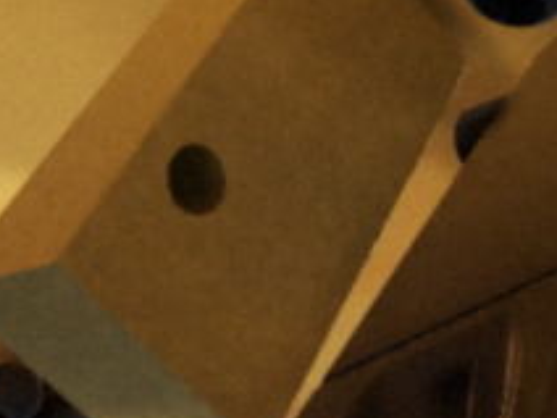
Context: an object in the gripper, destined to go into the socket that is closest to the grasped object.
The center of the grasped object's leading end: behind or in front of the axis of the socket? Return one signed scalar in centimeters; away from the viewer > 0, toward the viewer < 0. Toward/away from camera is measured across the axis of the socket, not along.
-0.4

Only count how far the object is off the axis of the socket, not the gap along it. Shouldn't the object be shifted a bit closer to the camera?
No

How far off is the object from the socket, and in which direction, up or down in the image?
4 mm down

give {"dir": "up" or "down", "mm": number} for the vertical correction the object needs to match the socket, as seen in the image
{"dir": "up", "mm": 4}

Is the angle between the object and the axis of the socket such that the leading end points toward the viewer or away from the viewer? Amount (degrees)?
Toward, 4°

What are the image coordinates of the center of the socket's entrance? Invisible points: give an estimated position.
[197, 179]

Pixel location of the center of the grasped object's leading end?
[477, 147]

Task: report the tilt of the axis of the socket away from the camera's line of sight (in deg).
40°

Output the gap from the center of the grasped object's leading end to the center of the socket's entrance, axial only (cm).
4.4 cm

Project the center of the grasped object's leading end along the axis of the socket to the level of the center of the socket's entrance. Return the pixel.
[178, 218]

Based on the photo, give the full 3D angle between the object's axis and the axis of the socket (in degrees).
6°
